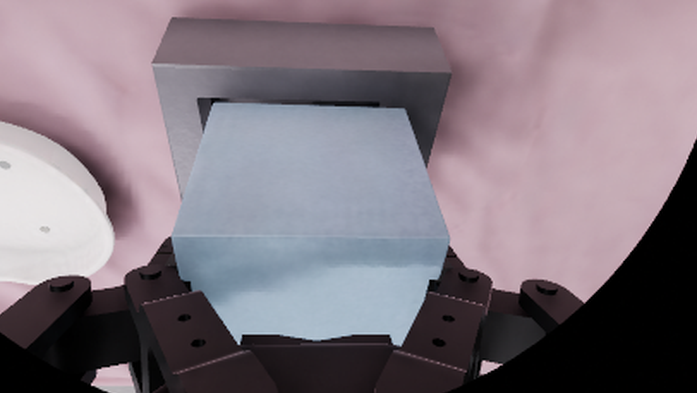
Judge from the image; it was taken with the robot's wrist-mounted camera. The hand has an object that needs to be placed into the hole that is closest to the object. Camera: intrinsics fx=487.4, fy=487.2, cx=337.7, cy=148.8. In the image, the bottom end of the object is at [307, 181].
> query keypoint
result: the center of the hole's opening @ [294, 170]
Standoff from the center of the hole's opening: 6.3 mm
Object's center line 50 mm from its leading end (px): [308, 276]
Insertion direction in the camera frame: [-0.05, -0.67, 0.74]

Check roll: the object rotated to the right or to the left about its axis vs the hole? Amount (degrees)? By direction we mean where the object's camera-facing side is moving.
Right, 1°
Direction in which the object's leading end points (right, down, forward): [-0.06, -0.56, 0.83]
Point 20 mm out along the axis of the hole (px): [294, 206]

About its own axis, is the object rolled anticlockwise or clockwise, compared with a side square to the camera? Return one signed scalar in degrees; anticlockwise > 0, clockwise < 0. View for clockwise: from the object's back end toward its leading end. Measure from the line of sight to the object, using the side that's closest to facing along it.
-3
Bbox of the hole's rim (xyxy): [196, 97, 391, 225]
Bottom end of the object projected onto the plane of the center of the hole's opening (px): [307, 170]

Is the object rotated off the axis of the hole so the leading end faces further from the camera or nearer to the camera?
Further
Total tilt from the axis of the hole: 8°
